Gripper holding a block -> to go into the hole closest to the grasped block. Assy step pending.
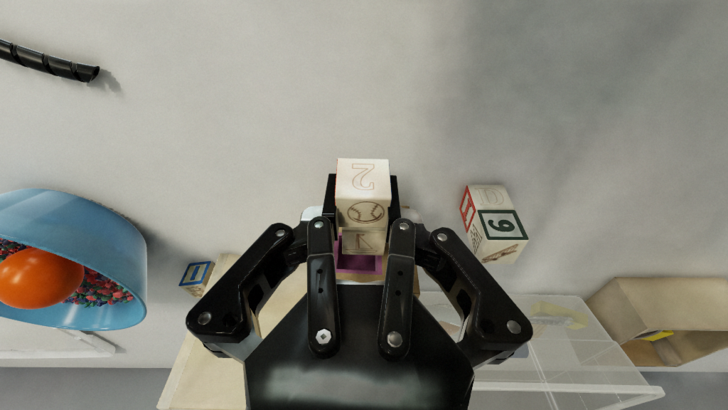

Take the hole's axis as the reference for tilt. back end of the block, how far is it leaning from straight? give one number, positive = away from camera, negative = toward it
-7°

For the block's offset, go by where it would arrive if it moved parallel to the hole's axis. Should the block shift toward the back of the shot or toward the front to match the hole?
Toward the back

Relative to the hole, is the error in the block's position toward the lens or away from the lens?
Toward the lens
